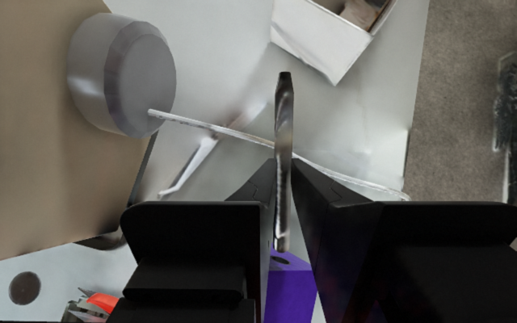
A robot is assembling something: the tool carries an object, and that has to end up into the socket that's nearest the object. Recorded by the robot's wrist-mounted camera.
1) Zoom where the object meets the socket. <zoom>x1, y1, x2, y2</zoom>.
<zoom>230, 180, 330, 280</zoom>
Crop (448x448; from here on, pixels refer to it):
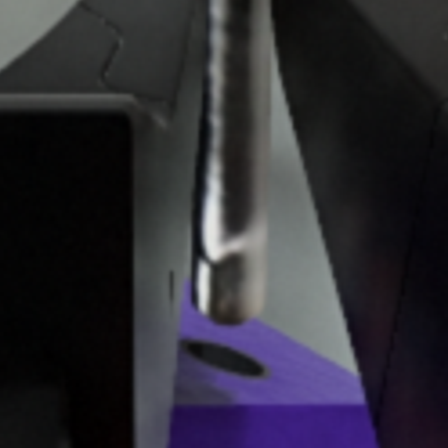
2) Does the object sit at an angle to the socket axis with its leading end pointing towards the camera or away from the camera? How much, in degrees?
21 deg away
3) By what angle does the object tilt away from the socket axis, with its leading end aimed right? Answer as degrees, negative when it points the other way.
11
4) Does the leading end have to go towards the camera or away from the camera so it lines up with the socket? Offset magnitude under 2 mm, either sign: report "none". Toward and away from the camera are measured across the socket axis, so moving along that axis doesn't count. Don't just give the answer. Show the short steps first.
Leading end at [227, 313], socket at [225, 358]
Gap along the axis ≈ 6.9 mm
Pushed straight in, it lands at [214, 365]
Its miss has a component of 10.5 px towards the camera
Scale that way ≈ 2.11 px/mm
Offset = 10.5 / 2.11 = 5.0 mm
Answer: Away
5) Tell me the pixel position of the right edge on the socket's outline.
[264, 371]
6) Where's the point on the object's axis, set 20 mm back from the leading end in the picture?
[230, 173]
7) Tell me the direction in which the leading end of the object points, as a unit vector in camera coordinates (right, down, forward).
[0.00, 0.99, 0.16]
